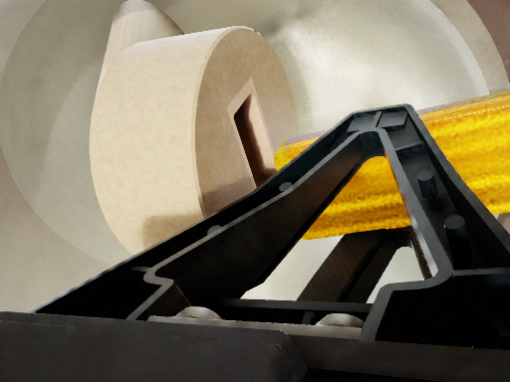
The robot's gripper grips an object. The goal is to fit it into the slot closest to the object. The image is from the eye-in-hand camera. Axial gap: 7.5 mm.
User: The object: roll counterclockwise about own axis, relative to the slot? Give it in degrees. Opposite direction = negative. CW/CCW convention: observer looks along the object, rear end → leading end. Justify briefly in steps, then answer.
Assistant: Across its leading end, its midline runs from [276, 146] to [297, 228]
Matched to the slot, that would run from [274, 151] to [299, 223]
So it's rolled about 14° clockwise
Answer: -14

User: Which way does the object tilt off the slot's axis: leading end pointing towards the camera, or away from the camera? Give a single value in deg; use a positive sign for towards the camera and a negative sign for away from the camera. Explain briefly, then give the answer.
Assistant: Leading end at [287, 188]
30 mm back along its center line: [412, 170]
If it were straight, that would be at [412, 187]
The difference has a component of 2.2 px away from the camera
At about 0.75 px/mm, that's 2.2 / 0.75 = 2.9 mm
Its rear end leans asin(2.9 / 30) = 6° that way, so its leading end points towards the camera
Answer: 6

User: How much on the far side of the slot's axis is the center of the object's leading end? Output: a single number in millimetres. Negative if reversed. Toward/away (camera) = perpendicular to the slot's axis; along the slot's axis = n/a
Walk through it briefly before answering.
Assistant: Leading end at [287, 188], slot at [258, 149]
Gap along the axis ≈ 7.5 mm
Pushed straight in, it lands at [260, 189]
Its miss has a component of 0.9 px away from the camera
Scale that way ≈ 1.69 px/mm
Offset = 0.9 / 1.69 = 0.5 mm
Answer: 0.5

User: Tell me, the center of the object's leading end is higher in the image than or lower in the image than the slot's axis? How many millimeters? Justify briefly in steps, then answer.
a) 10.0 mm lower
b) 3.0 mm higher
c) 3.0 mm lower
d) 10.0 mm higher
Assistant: Leading end at [287, 188], slot at [258, 149]
Gap along the axis ≈ 7.5 mm
Pushed straight in, it lands at [260, 189]
Its miss has a component of 39.6 px down in the image
Scale that way ≈ 3.95 px/mm
Offset = 39.6 / 3.95 = 10.0 mm
Answer: a

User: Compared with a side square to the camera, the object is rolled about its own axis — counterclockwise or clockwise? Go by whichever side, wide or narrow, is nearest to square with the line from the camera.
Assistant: Counterclockwise

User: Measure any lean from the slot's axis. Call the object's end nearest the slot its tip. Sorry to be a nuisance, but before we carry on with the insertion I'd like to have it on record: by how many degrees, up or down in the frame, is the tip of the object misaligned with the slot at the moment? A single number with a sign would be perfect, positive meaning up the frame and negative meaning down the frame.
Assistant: -7°

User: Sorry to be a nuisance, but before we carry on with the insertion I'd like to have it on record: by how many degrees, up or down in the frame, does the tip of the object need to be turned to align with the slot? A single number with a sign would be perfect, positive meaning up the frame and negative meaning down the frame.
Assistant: +7°
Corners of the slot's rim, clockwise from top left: [252, 89], [279, 177], [263, 207], [232, 116]
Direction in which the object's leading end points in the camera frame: [-0.93, 0.13, 0.35]
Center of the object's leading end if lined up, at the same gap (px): [285, 148]
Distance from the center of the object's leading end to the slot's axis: 10.0 mm
